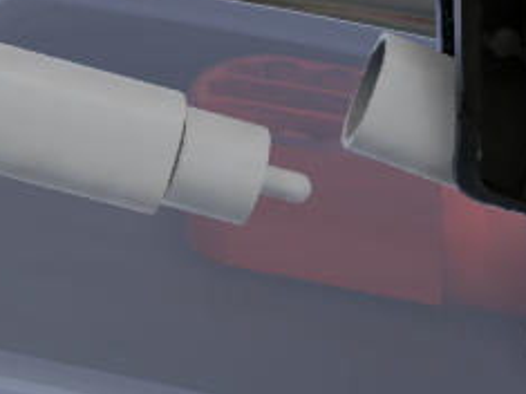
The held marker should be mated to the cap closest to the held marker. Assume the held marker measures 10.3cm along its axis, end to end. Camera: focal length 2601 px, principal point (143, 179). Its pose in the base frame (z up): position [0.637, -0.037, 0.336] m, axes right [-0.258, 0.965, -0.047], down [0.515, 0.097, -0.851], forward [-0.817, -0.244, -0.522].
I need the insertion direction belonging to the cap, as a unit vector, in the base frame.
[-0.12, 0.92, -0.38]
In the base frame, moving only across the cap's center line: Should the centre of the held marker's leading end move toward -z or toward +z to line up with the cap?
+z
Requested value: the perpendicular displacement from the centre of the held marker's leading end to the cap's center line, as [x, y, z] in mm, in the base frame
[-7.5, 2.6, 8.8]
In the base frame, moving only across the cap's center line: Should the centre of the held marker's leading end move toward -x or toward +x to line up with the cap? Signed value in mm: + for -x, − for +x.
+7.5
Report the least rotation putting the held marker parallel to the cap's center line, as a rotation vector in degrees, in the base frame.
[-1, -3, -7]
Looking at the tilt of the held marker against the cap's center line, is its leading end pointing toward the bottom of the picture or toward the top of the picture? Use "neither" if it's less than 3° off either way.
up
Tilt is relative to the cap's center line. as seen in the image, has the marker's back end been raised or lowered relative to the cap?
it's been lowered.
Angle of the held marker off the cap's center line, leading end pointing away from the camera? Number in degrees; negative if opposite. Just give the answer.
+6
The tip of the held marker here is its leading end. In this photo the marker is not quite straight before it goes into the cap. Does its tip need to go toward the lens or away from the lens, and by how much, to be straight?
Toward the lens, 6°
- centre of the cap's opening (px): (365, 89)
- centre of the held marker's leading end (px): (310, 191)
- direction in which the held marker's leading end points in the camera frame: [0.95, 0.25, 0.18]
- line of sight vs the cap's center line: 82°
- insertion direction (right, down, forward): [0.94, 0.35, 0.08]
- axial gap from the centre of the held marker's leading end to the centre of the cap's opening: 1.8 mm
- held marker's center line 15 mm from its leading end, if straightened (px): (173, 140)
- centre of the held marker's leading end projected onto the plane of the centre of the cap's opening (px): (327, 197)
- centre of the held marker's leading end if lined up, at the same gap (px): (349, 83)
